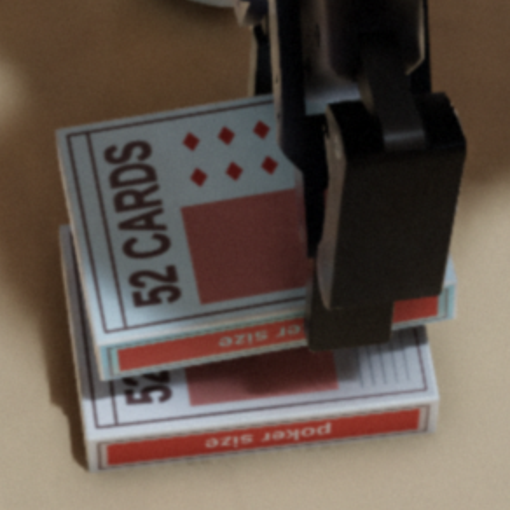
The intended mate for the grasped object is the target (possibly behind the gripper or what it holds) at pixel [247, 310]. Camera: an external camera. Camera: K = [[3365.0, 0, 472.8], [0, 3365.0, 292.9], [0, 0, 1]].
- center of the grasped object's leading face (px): (255, 243)
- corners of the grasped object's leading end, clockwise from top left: (60, 168), (403, 110), (456, 320), (100, 383)
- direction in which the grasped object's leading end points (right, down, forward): [-0.02, 0.53, 0.85]
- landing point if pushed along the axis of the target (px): (255, 286)
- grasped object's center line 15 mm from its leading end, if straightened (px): (256, 210)
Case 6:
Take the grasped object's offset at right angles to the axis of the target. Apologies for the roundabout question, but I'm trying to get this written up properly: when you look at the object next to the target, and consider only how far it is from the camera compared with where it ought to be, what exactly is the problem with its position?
It's too far from the camera
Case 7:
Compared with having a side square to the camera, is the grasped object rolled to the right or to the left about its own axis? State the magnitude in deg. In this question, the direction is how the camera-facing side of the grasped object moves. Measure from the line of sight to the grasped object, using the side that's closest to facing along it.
right, 8°
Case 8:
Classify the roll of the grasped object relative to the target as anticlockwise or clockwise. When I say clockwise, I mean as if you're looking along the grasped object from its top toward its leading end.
anticlockwise
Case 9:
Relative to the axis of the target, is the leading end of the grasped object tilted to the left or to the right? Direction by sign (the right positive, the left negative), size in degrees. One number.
+2
